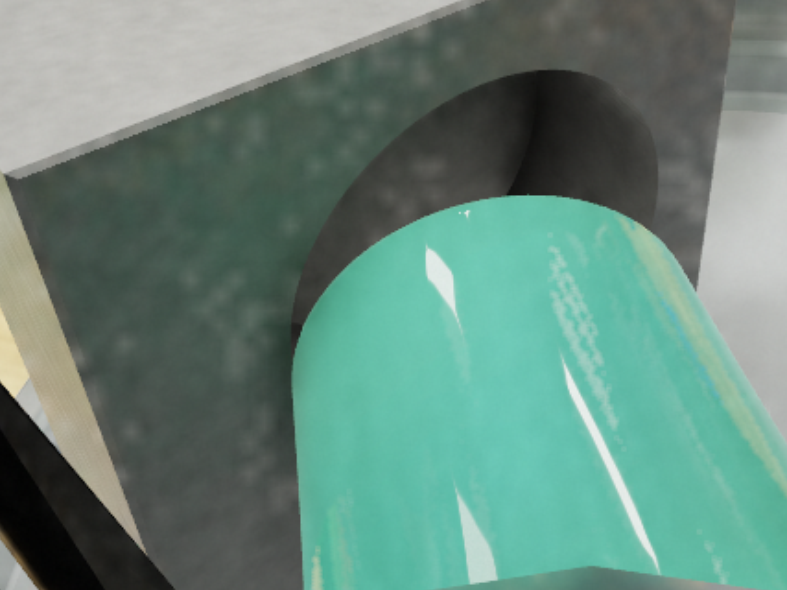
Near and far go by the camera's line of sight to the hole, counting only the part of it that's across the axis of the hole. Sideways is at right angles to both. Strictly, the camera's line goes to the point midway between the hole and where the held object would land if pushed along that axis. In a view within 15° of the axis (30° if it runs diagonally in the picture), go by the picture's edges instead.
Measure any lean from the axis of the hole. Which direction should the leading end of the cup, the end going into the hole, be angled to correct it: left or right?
left
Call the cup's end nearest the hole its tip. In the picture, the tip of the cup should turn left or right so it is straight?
left
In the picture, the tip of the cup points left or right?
right
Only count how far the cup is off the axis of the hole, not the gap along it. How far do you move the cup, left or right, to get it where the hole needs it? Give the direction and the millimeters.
6 mm right
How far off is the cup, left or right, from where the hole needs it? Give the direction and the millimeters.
6 mm left
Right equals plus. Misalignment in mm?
-6 mm
